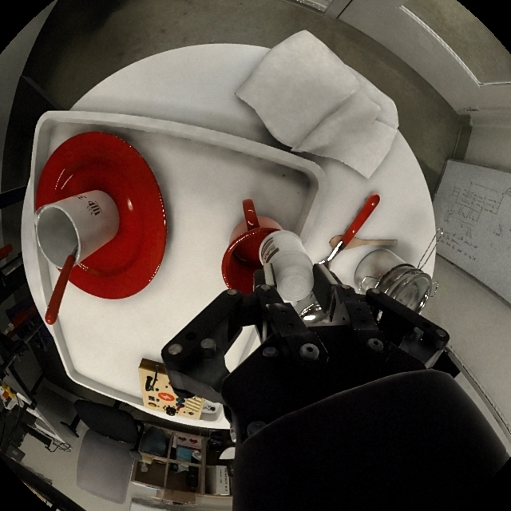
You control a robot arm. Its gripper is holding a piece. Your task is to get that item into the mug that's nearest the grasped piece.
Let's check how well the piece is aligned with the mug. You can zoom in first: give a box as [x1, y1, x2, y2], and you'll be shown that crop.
[220, 180, 400, 360]
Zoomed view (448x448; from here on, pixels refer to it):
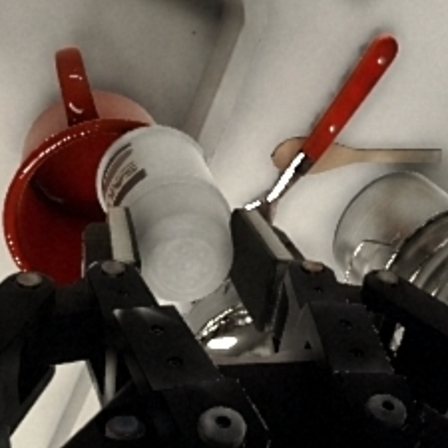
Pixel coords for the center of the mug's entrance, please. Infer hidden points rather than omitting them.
x=111, y=224
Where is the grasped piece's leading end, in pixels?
x=153, y=180
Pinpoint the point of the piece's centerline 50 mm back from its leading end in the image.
x=175, y=235
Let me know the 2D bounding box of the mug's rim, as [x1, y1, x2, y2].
[15, 133, 203, 301]
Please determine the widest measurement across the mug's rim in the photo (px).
189 px
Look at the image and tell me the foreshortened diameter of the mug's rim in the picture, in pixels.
166 px
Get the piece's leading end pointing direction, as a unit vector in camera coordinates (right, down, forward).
[-0.03, -0.35, 0.93]
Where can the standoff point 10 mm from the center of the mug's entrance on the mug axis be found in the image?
x=113, y=235
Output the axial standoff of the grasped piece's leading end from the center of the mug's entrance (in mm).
8.8 mm
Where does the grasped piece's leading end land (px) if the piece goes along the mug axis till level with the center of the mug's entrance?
x=150, y=172
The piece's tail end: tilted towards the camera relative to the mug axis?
Yes
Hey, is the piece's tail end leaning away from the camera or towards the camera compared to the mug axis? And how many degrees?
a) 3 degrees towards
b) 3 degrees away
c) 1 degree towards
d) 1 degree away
a
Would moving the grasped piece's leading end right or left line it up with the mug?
Left
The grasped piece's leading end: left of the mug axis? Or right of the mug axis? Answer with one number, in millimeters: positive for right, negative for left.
22.0
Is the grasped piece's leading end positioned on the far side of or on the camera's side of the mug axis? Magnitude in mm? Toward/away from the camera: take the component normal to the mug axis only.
Camera's side, 17.7 mm
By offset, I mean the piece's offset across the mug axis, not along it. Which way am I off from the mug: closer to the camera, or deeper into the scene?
Closer to the camera.
